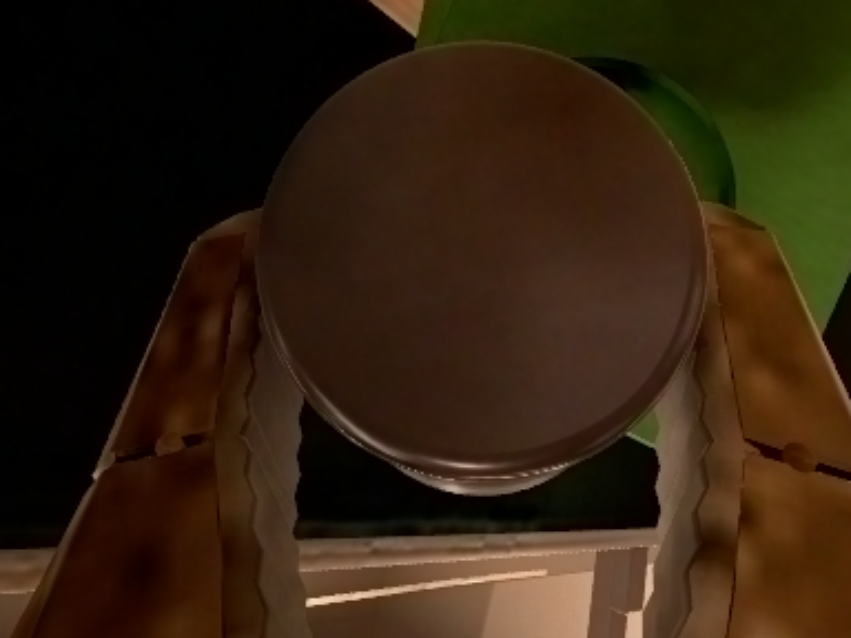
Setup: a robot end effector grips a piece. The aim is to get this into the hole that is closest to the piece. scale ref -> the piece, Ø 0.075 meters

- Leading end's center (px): [476, 337]
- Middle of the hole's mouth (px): [581, 194]
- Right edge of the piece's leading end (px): [626, 345]
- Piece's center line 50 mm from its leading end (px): [475, 308]
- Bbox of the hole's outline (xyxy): [445, 56, 735, 335]
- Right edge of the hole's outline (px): [736, 191]
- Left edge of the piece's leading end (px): [332, 329]
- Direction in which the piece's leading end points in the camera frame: [0.09, 0.28, 0.95]
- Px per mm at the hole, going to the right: 3.8
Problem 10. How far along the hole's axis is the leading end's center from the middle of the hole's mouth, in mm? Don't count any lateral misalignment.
Hard to tell from nearly end-on: about 1 to 20 mm. A side view would help.
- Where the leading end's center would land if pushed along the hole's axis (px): [485, 330]
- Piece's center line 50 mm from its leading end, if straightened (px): [425, 370]
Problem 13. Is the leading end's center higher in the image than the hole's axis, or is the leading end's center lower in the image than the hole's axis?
Lower
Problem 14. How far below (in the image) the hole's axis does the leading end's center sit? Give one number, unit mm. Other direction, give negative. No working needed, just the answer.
37.2
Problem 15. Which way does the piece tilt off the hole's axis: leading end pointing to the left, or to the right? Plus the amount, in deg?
Left, 10°
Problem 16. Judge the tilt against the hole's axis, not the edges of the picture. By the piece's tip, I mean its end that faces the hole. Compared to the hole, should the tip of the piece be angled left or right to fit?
Right.
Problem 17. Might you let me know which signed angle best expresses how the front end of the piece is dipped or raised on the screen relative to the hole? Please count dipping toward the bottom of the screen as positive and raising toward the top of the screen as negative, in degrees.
+13°
